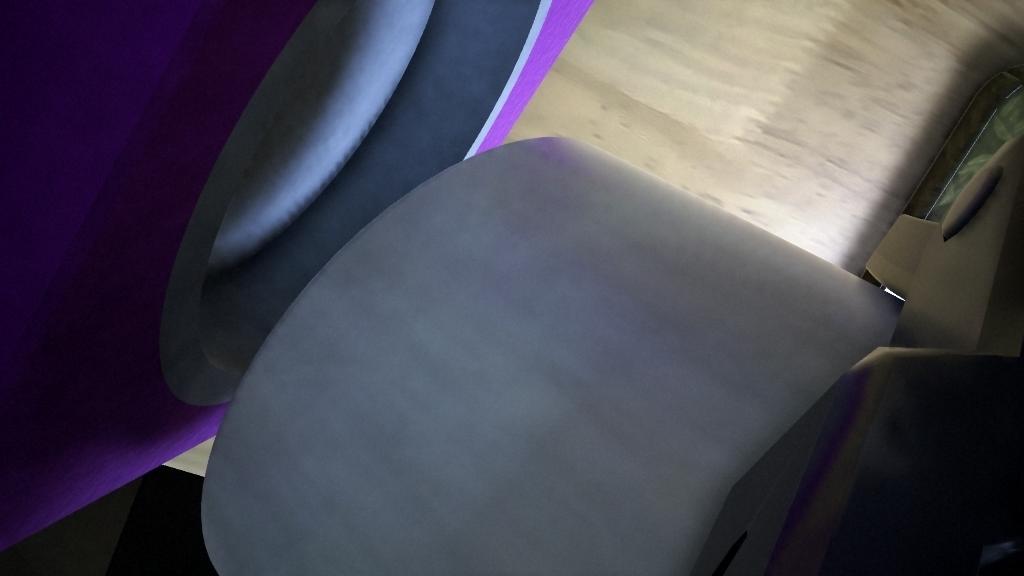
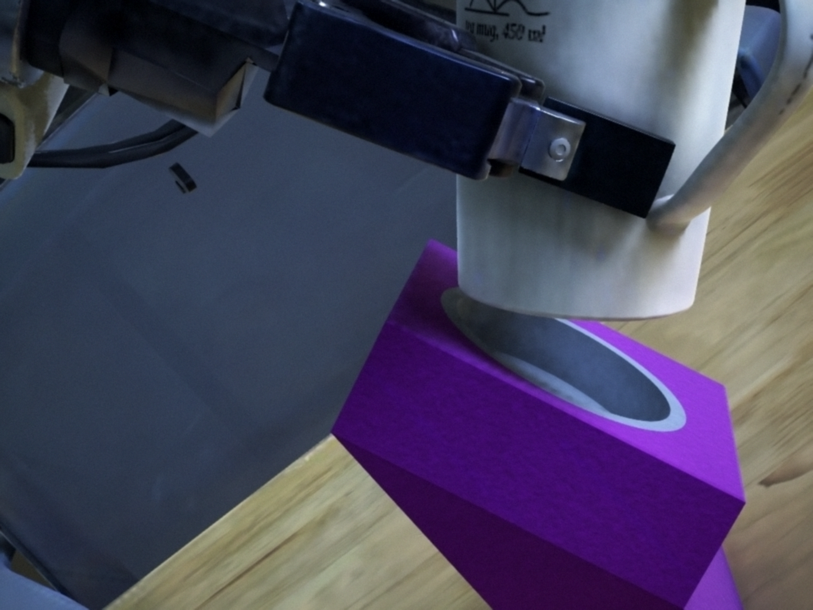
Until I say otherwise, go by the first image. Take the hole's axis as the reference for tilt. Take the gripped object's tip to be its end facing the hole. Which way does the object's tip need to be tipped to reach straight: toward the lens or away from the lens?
Toward the lens, by 23°.
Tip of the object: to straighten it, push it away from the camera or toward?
Toward
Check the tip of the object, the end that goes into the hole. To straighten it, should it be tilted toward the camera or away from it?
Toward the camera
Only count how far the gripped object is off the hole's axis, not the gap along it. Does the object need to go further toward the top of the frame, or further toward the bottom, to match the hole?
Further toward the top
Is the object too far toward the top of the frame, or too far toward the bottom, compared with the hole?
Too far toward the bottom
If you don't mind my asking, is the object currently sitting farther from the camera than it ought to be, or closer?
closer
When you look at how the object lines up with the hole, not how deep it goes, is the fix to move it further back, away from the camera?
Yes
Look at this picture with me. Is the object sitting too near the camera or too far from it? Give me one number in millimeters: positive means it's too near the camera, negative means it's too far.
+3 mm
